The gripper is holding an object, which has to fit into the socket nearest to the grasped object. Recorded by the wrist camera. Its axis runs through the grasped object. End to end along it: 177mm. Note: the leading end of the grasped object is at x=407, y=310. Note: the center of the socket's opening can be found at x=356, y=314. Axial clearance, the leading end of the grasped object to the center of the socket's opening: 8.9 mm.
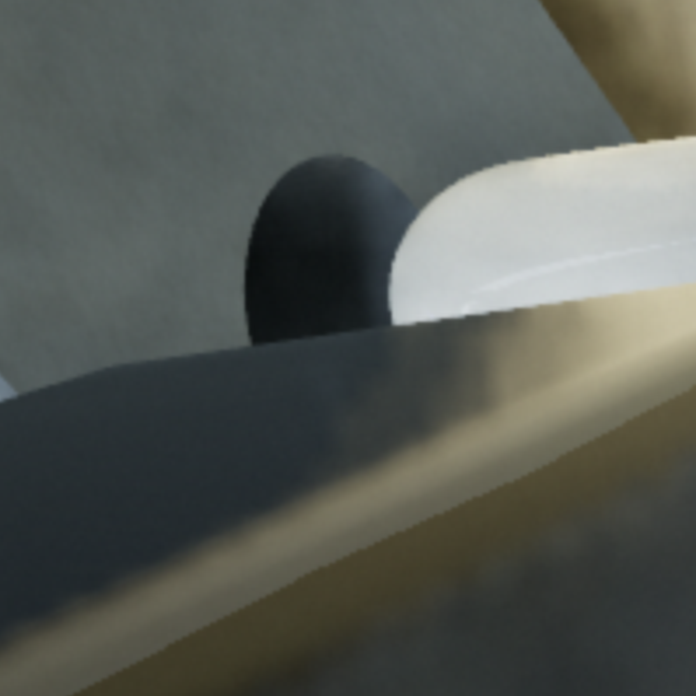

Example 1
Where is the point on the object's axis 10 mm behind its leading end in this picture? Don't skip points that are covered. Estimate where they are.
x=571, y=284
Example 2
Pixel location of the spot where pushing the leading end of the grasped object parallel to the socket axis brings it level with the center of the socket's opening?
x=282, y=330
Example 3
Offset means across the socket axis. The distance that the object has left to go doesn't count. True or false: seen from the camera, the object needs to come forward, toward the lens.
False
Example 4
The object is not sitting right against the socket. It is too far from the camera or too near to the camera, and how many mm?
Too near to the camera, by 6.5 mm.
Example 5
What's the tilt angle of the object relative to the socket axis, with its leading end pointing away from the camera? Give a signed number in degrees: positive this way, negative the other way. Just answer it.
-7
